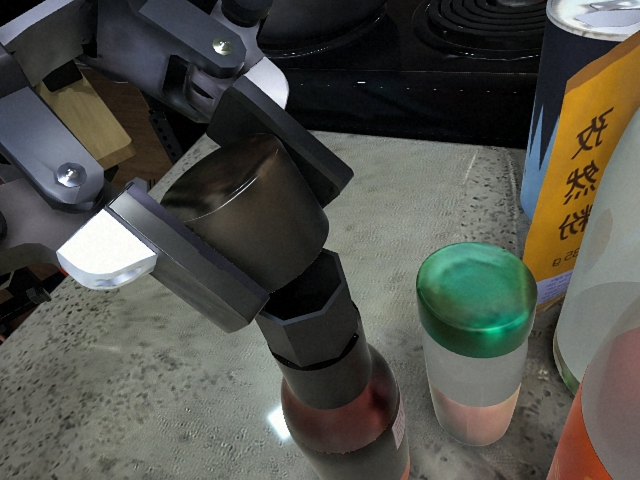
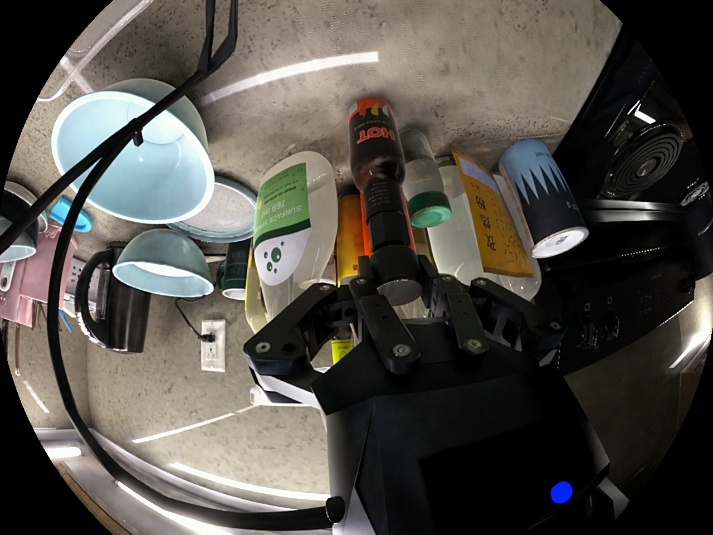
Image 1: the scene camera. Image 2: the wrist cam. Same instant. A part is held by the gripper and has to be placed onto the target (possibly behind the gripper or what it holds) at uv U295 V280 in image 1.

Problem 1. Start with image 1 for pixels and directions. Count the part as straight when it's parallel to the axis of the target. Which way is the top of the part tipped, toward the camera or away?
away
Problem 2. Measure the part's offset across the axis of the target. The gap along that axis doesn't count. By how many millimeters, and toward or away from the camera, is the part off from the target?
2.4 mm away from the camera.
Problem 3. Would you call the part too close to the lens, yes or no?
No
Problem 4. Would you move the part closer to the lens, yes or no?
Yes
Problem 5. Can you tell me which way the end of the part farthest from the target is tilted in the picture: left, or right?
Left
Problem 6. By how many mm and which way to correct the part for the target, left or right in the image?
2.9 mm right
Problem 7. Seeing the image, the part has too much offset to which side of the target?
The left
